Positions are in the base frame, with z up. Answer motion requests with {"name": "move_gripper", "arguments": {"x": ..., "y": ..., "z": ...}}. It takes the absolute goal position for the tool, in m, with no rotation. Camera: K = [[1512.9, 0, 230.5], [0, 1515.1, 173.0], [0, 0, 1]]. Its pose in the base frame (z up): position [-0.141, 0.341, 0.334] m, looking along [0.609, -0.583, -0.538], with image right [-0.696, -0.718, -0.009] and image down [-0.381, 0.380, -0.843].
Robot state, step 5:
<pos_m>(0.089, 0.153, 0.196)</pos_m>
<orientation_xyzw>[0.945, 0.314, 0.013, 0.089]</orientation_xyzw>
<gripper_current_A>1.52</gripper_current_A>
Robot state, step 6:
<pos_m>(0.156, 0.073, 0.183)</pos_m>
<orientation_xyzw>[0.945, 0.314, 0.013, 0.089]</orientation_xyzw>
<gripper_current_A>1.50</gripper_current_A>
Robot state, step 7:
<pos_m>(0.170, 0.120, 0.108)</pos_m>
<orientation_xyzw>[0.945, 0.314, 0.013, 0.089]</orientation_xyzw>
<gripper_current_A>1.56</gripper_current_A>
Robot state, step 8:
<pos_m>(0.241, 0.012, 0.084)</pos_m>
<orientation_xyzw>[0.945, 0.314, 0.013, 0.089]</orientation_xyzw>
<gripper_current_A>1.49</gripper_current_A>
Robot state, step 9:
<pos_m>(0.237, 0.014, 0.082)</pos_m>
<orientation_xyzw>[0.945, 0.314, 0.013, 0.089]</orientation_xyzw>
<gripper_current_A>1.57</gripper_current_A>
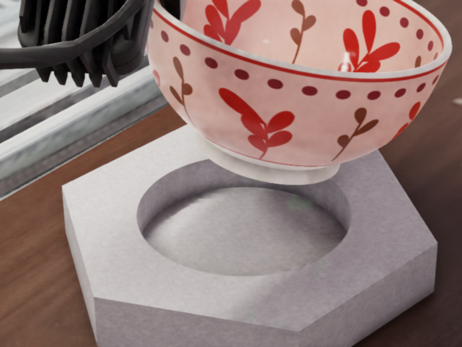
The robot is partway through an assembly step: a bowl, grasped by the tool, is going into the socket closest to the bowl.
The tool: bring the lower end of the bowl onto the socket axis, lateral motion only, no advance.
{"name": "move_gripper", "arguments": {"x": 0.229, "y": 0.034, "z": 0.082}}

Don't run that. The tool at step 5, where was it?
(0.089, 0.153, 0.196)

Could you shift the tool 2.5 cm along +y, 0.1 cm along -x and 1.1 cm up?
{"name": "move_gripper", "arguments": {"x": 0.236, "y": 0.039, "z": 0.093}}
